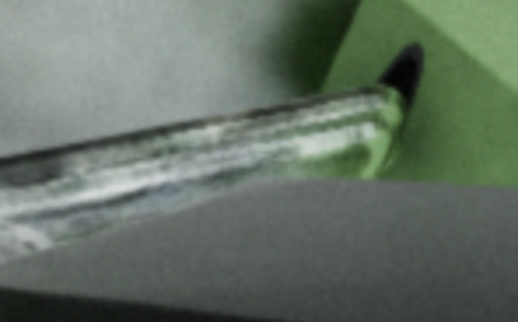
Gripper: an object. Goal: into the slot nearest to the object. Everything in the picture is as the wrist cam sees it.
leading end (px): [395, 145]
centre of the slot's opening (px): [380, 121]
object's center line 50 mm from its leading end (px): [119, 186]
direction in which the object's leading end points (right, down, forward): [0.63, -0.12, 0.77]
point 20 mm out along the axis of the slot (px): [286, 135]
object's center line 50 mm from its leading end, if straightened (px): [118, 196]
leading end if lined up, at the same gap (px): [370, 122]

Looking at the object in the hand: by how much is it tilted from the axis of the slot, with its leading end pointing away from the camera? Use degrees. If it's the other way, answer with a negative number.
1

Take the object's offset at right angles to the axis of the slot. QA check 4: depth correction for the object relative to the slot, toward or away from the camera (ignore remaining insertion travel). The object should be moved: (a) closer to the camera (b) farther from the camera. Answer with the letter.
b

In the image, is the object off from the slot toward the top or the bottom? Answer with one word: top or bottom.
bottom

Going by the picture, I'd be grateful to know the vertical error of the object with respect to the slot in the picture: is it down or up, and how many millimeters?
Down, 3.9 mm
